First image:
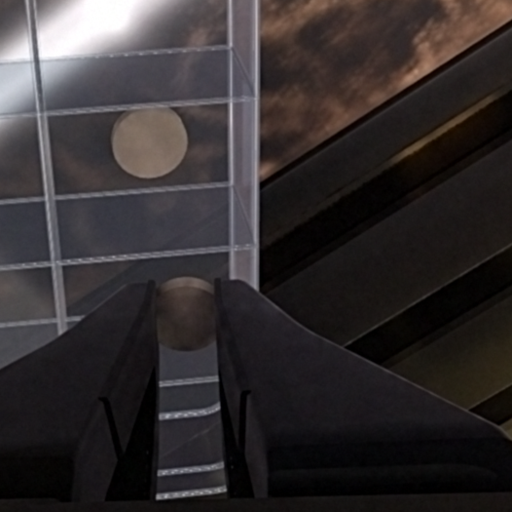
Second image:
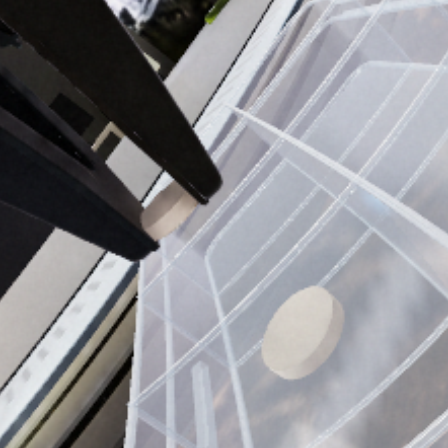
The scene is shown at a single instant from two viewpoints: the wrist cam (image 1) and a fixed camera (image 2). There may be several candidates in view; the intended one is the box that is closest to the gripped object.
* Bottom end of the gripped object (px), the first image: [186, 305]
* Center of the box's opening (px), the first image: [158, 321]
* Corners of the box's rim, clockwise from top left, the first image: [56, 265], [253, 248], [253, 373], [68, 391]
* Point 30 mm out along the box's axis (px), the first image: [180, 460]
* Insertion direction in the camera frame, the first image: [-0.11, -0.45, 0.89]
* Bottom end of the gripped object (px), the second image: [180, 218]
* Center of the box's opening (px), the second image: [201, 197]
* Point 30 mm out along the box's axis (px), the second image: [53, 79]
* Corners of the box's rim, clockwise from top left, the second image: [246, 117], [280, 136], [140, 295], [143, 239]
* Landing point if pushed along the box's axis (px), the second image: [185, 223]
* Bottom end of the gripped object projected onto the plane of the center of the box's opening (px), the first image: [185, 300]
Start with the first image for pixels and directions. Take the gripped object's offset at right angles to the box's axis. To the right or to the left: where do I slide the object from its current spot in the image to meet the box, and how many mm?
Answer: To the left, 5 mm
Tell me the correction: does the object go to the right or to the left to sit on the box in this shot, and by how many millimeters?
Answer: To the left, 5 millimeters
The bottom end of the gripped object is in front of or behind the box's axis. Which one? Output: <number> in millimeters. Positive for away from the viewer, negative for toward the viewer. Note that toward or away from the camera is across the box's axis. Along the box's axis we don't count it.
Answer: -3
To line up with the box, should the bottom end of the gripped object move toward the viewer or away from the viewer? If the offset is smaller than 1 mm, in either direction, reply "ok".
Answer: Away
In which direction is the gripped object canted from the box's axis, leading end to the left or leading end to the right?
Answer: Right
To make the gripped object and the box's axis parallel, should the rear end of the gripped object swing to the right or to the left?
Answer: Right
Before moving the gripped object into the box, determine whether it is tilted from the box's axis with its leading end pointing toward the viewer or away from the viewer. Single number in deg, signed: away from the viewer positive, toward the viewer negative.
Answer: 2
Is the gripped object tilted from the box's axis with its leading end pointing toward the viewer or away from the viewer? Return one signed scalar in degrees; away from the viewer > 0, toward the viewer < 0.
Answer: 2
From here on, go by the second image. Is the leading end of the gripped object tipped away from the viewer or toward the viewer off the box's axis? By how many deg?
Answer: Away, 2°
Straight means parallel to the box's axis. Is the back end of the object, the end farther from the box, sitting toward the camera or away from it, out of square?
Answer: Toward the camera
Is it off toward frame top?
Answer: No
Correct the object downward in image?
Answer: No
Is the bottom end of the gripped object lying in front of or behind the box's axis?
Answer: In front
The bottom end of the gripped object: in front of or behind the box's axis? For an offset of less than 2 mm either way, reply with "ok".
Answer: In front
